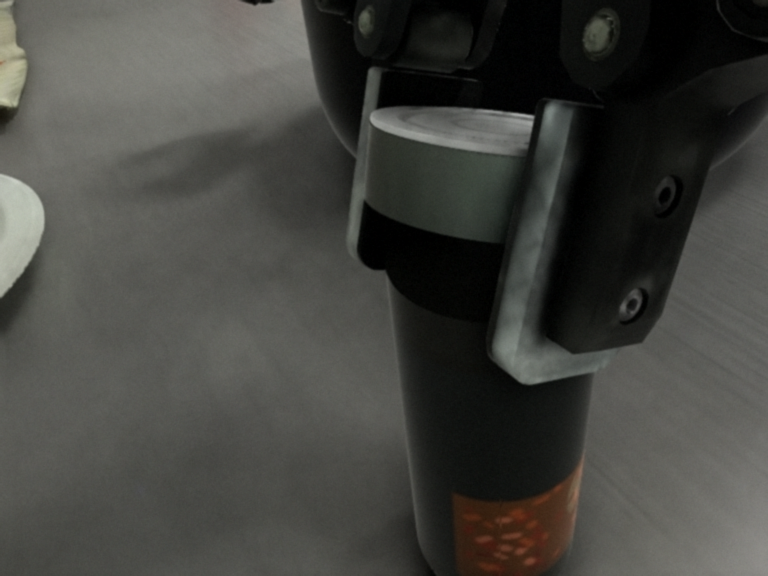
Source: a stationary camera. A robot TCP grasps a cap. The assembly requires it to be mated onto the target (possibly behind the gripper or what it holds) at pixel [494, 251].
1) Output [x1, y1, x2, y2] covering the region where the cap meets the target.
[320, 140, 750, 570]
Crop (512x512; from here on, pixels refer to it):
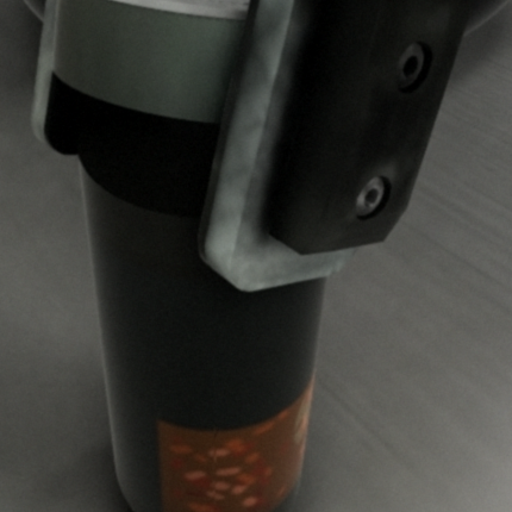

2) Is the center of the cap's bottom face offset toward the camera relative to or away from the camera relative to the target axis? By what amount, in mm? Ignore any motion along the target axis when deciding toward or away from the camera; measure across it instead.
toward, 4.2 mm

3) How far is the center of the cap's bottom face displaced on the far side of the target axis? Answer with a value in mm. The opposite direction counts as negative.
-4.2

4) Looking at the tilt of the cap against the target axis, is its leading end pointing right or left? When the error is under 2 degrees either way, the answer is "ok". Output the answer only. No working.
left

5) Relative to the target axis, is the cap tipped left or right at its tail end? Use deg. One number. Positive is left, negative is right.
-9

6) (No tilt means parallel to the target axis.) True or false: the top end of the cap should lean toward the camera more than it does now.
True

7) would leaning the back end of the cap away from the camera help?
no

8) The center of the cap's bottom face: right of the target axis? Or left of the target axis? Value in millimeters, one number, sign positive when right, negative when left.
-1.5

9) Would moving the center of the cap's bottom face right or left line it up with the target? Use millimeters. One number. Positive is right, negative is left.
+1.5

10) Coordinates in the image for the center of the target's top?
[207, 132]

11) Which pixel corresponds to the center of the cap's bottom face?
[196, 77]

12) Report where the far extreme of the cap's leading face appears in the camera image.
[192, 46]

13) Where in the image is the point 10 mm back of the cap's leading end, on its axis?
[207, 5]

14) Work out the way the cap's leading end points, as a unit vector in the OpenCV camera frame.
[-0.09, 0.92, 0.38]

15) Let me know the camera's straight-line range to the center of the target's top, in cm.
11.8 cm

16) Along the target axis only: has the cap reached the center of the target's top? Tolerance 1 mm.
no

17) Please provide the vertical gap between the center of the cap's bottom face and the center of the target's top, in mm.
12.1 mm

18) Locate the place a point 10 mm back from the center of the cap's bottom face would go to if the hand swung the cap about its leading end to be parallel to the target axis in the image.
[196, 10]

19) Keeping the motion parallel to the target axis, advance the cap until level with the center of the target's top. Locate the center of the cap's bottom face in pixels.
[197, 148]
